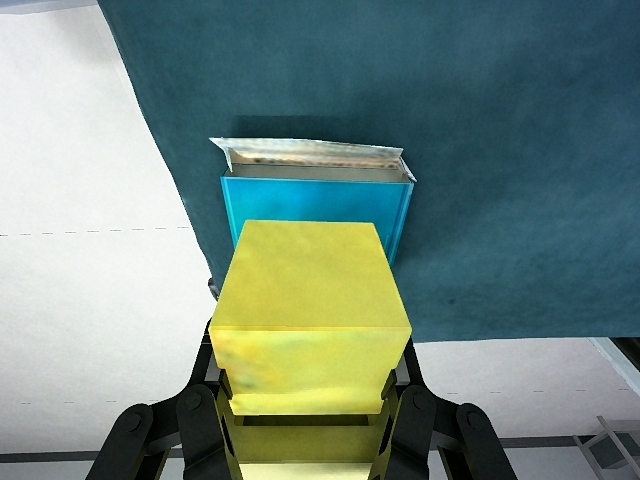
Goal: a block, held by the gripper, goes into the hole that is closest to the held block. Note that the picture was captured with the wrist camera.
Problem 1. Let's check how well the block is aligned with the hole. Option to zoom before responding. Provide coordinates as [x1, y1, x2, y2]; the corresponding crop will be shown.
[160, 170, 470, 480]
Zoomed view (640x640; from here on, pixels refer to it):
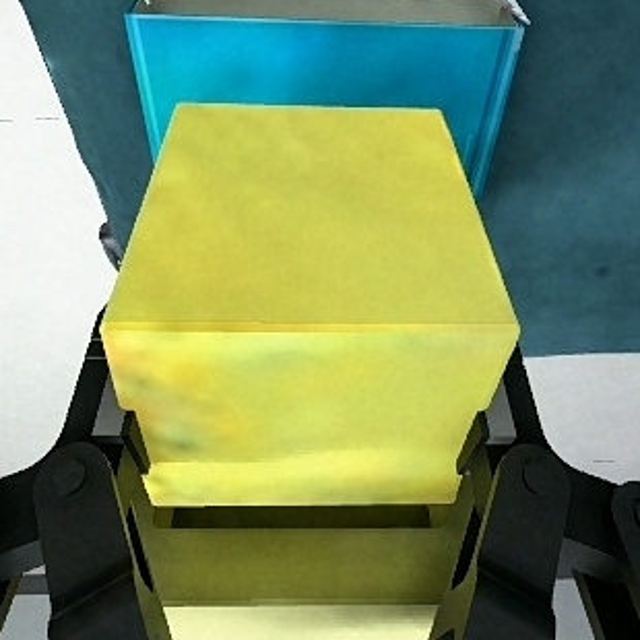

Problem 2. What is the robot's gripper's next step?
It's lined up and straight, so guide it straight in.
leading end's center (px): (305, 373)
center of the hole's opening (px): (305, 388)
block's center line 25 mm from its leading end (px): (307, 319)
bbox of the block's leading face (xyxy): [150, 277, 454, 509]
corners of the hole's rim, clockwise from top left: (199, 286), (413, 290), (451, 528), (150, 528)
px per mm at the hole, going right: 3.4
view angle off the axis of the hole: 29°
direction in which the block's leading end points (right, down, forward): [-0.05, 0.81, 0.59]
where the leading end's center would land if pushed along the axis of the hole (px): (305, 386)
